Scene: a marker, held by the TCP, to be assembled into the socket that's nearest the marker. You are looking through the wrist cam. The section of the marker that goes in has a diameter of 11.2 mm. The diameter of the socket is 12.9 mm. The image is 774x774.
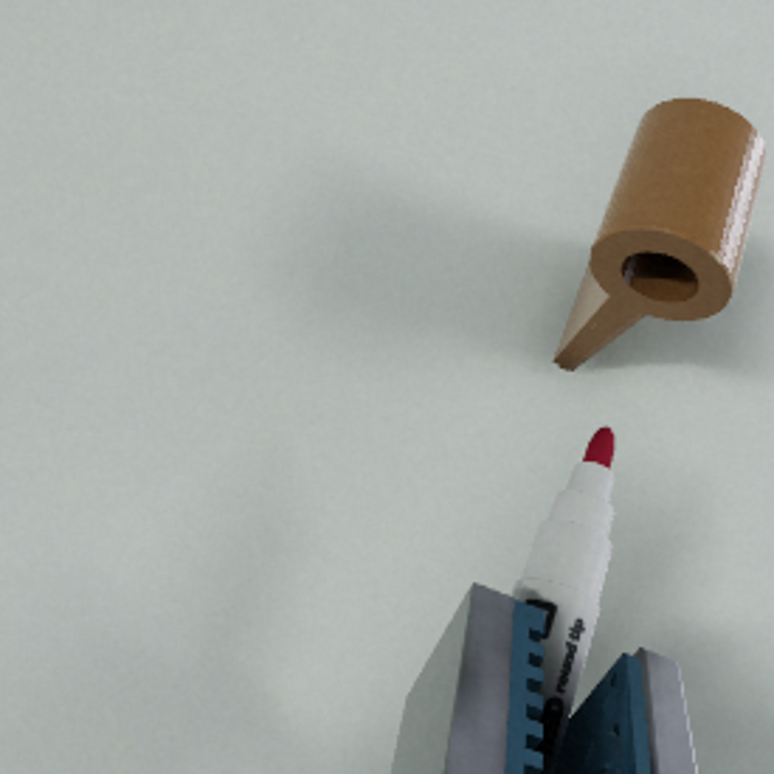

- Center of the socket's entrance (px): (659, 277)
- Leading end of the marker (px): (607, 427)
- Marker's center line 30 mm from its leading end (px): (550, 617)
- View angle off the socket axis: 54°
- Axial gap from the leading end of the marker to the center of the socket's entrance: 28 mm
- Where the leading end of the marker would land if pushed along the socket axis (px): (653, 281)
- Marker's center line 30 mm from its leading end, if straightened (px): (548, 617)
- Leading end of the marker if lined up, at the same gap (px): (614, 424)
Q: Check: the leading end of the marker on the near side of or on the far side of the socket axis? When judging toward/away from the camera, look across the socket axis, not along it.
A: Far side
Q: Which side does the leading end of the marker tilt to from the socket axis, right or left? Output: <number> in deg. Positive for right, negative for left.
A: -1
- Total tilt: 2°
